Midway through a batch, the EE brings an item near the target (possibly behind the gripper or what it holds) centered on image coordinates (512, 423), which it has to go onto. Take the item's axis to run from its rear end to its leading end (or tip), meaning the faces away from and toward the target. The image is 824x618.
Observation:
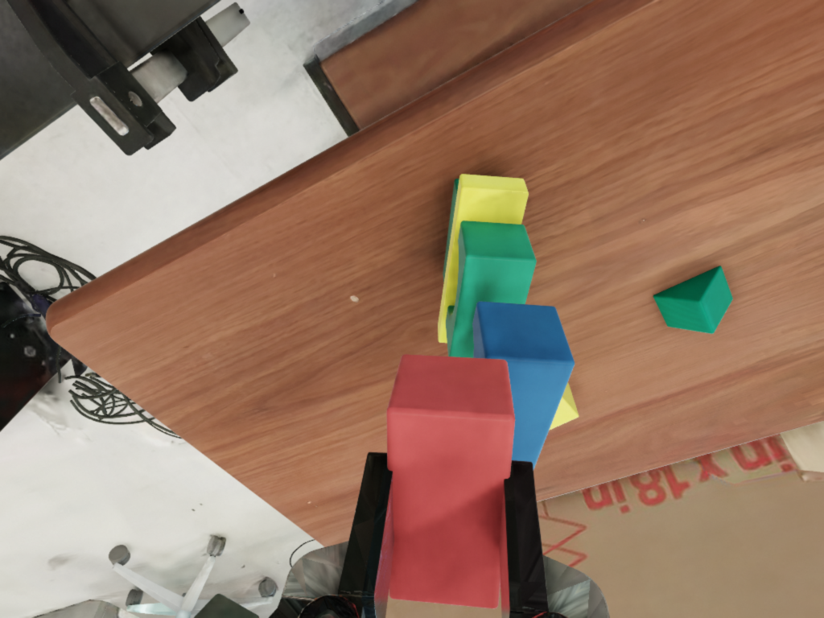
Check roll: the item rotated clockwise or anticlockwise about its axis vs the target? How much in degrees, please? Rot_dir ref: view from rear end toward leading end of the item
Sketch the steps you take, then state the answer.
Across its leading end, its midline runs from (401, 442) to (500, 449)
Matched to the target, that would run from (401, 438) to (499, 453)
So it's rolled about 6° anticlockwise
So: 6° anticlockwise

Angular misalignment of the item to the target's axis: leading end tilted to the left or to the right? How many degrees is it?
3° right

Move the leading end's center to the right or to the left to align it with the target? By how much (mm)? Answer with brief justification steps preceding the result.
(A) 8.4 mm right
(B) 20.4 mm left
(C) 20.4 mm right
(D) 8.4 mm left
Leading end at (450, 445), target at (512, 423)
Gap along the axis ≈ 20.9 mm
Pushed straight on, it lands at (446, 393)
Its miss has a component of 60.8 px to the left
Scale that way ≈ 2.98 px/mm
Offset = 60.8 / 2.98 = 20.4 mm
So: C

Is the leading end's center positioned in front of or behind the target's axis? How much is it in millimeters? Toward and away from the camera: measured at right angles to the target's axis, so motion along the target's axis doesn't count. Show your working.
Leading end at (450, 445), target at (512, 423)
Gap along the axis ≈ 20.9 mm
Pushed straight on, it lands at (446, 393)
Its miss has a component of 37.1 px toward the viewer
Scale that way ≈ 1.95 px/mm
Offset = 37.1 / 1.95 = 19.0 mm
So: 19.0 mm in front

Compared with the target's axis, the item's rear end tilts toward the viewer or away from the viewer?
Toward

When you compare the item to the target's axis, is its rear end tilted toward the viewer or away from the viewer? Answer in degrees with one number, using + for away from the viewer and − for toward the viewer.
-18

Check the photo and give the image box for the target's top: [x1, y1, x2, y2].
[458, 357, 577, 475]

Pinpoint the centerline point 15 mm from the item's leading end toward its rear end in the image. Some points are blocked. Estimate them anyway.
(448, 479)

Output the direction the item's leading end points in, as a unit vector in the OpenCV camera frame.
[0.11, -0.37, 0.92]

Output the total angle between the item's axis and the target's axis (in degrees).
18
